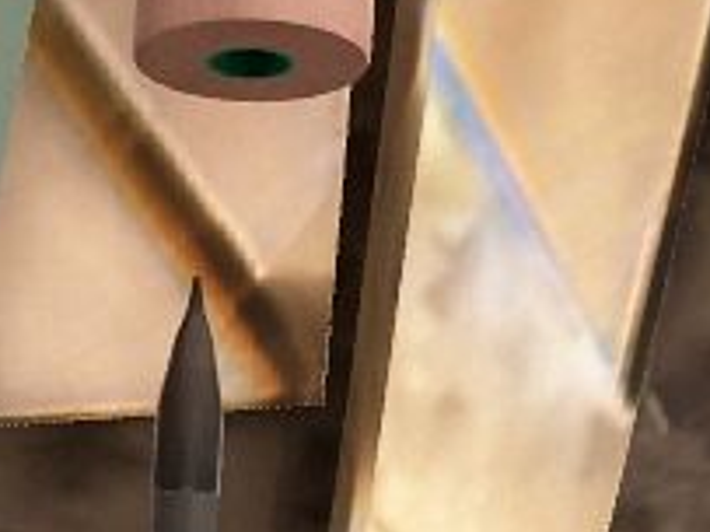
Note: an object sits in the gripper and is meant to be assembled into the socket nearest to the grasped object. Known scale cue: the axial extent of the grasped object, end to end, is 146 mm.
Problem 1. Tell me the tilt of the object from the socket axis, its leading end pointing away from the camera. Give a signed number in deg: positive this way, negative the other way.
3
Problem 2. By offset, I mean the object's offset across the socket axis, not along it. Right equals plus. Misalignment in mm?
-4.5 mm
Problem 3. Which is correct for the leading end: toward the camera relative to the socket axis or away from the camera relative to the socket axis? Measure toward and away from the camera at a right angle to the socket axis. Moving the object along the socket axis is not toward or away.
Away
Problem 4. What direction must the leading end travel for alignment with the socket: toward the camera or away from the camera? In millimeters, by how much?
Toward, 3.4 mm
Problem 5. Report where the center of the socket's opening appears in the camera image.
(250, 63)
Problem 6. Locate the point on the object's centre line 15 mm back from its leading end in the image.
(190, 407)
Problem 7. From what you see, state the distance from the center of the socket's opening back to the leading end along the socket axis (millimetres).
23.3 mm
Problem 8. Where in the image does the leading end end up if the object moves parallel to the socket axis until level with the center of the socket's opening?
(209, 72)
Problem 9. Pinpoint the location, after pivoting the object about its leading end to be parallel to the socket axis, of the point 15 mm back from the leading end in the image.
(189, 408)
